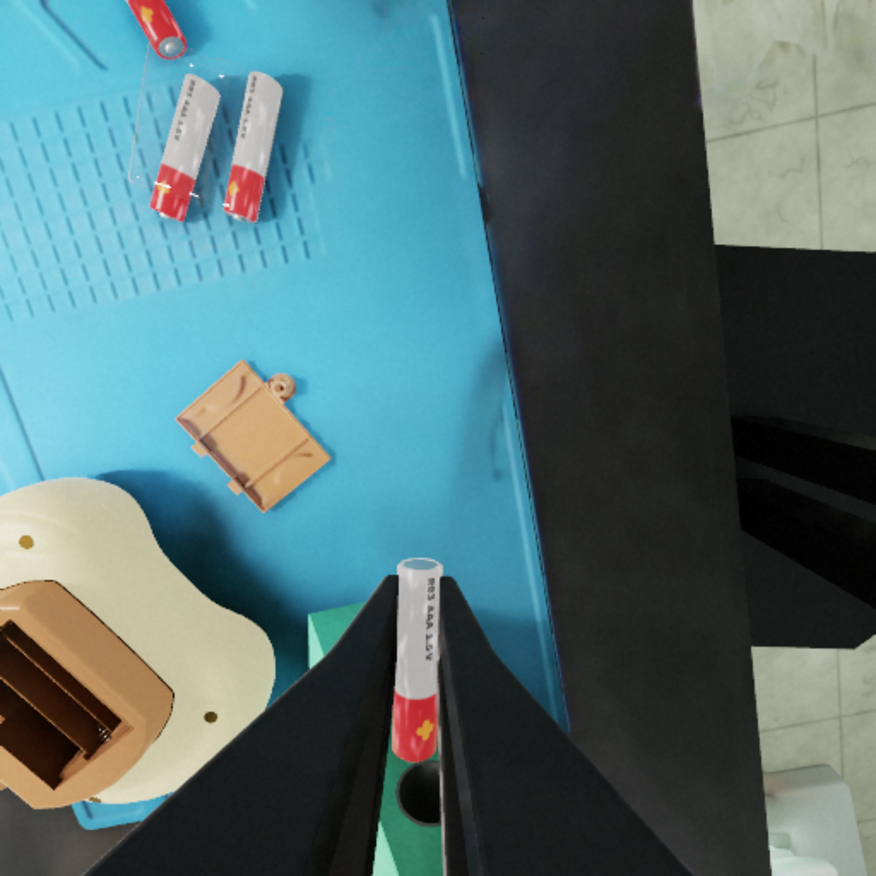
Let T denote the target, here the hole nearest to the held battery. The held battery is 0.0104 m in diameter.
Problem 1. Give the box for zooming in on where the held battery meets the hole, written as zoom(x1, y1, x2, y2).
zoom(250, 530, 590, 870)
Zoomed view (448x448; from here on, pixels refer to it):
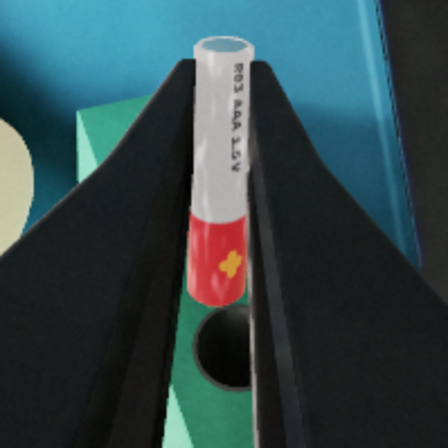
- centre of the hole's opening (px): [237, 344]
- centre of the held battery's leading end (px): [216, 292]
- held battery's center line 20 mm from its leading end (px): [219, 180]
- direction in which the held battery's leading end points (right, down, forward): [-0.03, 1.00, 0.02]
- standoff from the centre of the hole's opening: 11 mm
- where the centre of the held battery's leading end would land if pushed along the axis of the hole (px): [214, 342]
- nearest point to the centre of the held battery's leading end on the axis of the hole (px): [240, 295]
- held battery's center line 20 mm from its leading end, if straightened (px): [219, 193]
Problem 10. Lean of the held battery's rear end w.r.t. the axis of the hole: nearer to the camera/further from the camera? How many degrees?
10° further
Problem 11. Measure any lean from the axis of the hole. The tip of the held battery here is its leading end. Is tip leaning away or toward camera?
toward
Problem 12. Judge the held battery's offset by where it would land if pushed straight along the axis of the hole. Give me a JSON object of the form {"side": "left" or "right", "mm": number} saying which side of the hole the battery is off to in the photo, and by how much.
{"side": "left", "mm": 4}
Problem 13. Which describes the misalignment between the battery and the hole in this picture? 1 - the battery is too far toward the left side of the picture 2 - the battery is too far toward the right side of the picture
1
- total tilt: 10°
